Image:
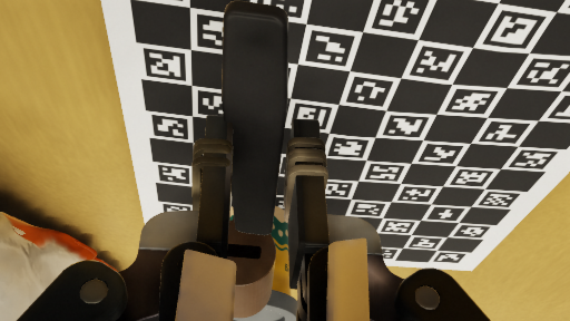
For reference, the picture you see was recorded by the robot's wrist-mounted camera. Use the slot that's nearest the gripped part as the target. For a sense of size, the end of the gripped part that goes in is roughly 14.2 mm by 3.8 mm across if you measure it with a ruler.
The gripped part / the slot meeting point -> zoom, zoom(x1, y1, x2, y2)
zoom(200, 150, 330, 280)
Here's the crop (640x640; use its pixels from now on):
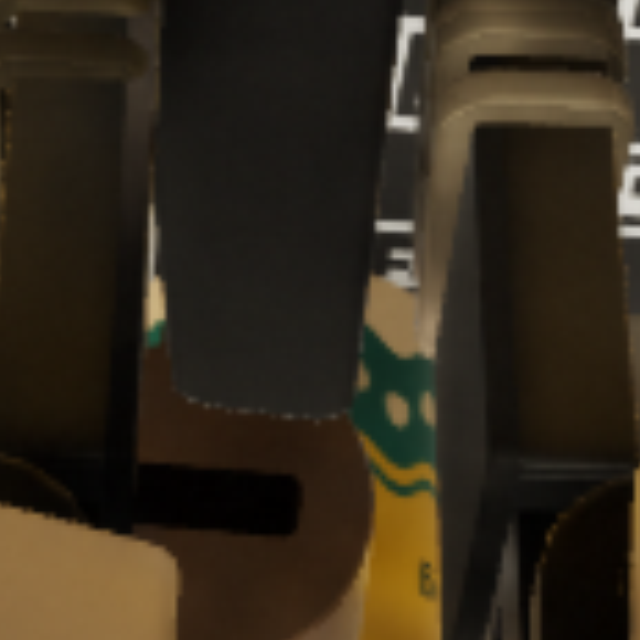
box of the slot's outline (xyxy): [90, 457, 304, 538]
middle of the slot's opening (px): (197, 498)
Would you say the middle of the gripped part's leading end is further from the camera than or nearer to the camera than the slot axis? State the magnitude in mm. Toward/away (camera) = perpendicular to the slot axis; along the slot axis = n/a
further, 0.6 mm
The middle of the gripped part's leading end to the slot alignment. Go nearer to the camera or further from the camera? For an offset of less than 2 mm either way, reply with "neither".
neither
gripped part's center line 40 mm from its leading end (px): (272, 106)
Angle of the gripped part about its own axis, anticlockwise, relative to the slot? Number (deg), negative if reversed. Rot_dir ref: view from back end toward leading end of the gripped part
-2
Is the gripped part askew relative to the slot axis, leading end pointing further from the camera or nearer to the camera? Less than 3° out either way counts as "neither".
neither
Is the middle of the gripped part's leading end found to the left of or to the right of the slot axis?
right
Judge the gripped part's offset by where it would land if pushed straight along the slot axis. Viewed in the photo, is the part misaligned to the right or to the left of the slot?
Right
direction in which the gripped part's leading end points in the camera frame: [-0.05, 0.52, 0.86]
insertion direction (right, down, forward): [-0.06, 0.51, 0.86]
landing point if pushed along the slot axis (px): (263, 490)
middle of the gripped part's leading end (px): (266, 394)
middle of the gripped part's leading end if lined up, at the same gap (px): (196, 401)
